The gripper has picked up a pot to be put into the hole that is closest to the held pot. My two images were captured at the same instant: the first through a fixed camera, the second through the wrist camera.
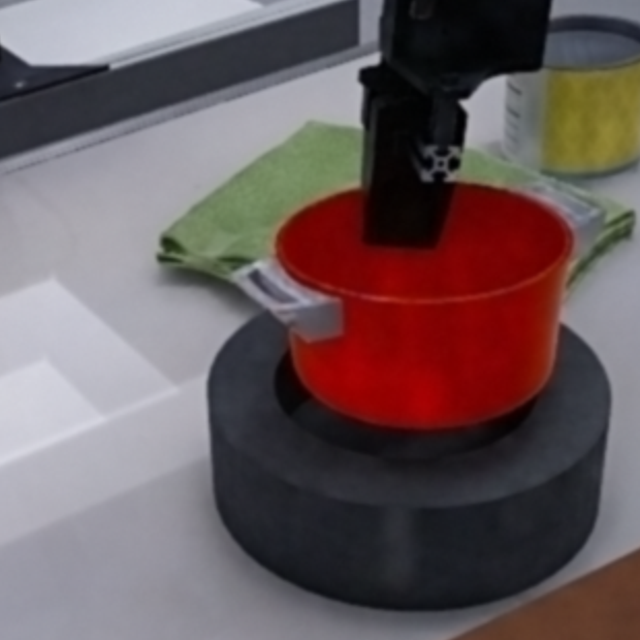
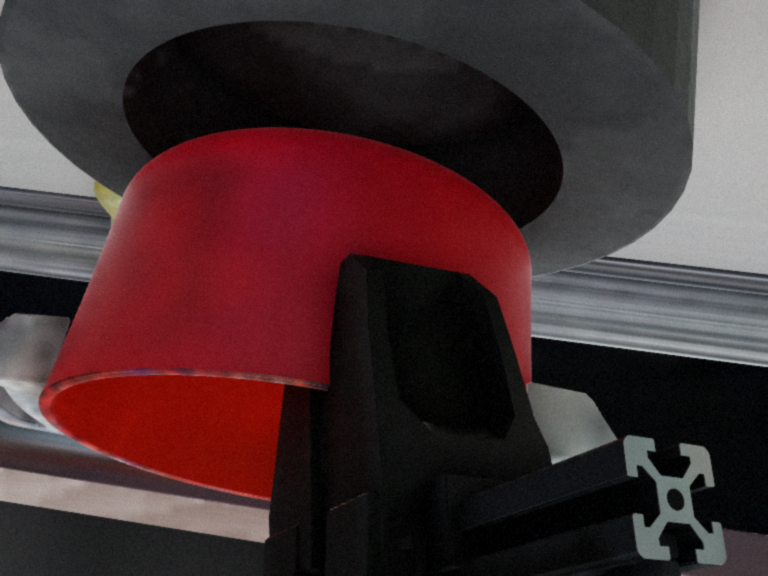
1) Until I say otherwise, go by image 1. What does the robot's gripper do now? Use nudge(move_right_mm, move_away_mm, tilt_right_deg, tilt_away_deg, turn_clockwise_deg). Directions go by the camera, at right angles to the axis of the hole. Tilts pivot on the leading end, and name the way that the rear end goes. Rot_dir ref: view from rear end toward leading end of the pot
nudge(-5.4, 9.0, 1, -4, 0)
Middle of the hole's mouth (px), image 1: [403, 379]
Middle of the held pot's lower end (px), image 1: [420, 368]
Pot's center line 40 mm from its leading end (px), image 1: [420, 256]
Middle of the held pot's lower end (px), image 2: [330, 230]
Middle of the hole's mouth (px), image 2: [342, 158]
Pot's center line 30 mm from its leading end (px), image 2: [305, 370]
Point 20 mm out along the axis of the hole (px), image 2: [324, 252]
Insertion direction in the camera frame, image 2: [0.16, -0.93, 0.35]
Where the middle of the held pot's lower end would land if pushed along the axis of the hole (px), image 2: [340, 182]
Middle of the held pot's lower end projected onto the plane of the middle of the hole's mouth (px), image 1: [419, 396]
